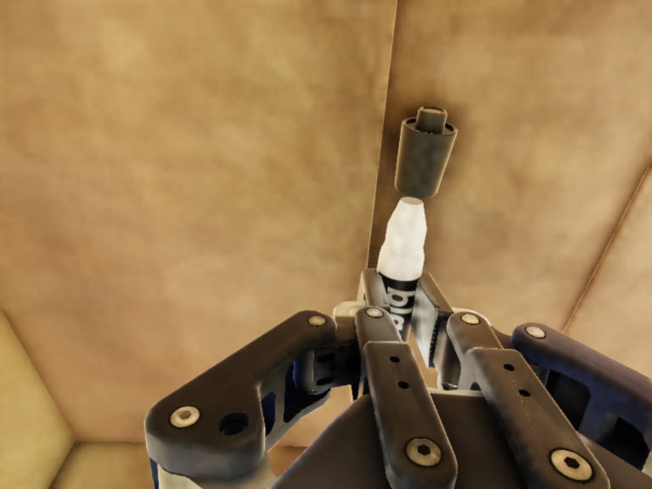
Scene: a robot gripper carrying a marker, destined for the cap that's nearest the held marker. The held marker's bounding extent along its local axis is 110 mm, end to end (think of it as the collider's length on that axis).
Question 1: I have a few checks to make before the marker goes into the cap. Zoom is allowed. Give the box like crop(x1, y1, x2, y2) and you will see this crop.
crop(300, 130, 490, 320)
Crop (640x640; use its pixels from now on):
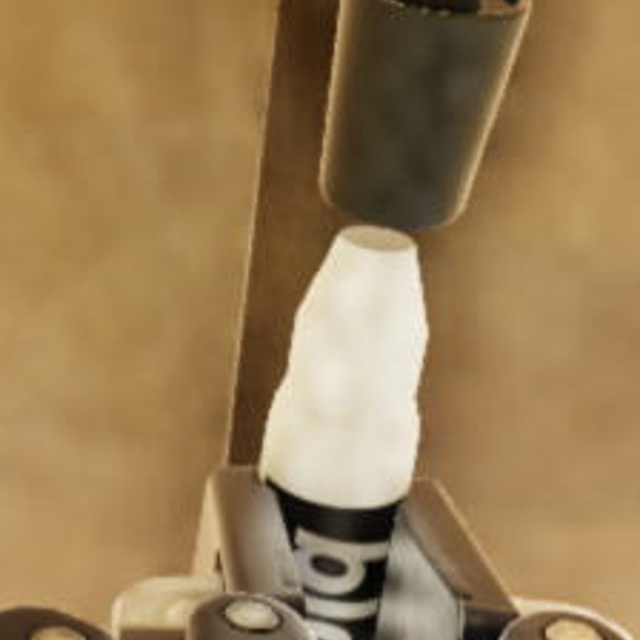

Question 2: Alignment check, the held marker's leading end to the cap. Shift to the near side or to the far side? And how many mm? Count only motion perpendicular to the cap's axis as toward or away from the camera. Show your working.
Leading end at (377, 238), cap at (390, 195)
Gap along the axis ≈ 4.2 mm
Pushed straight in, it lands at (385, 203)
Its miss has a component of 9.2 px to the near side
Scale that way ≈ 3.98 px/mm
Offset = 9.2 / 3.98 = 2.3 mm
=> Far side, 2.3 mm

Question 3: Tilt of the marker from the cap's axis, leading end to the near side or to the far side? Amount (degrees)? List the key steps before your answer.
Leading end at (377, 238)
50 mm back along its center line: (307, 620)
If it were straight, that would be at (299, 584)
The difference has a component of 36.3 px to the near side
At about 5.3 px/mm, that's 36.3 / 5.3 = 6.8 mm
Its rear end leans asin(6.8 / 50) = 8° that way, so its leading end points to the far side
=> Far side, 8°

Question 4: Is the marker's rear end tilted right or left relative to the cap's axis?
Right
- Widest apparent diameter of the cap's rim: 139 px
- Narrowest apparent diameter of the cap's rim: 57 px
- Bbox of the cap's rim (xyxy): [321, 165, 459, 227]
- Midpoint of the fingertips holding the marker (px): (313, 539)
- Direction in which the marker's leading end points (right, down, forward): [0.08, -0.90, -0.44]
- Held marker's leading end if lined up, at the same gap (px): (382, 230)
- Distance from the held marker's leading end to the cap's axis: 2.3 mm
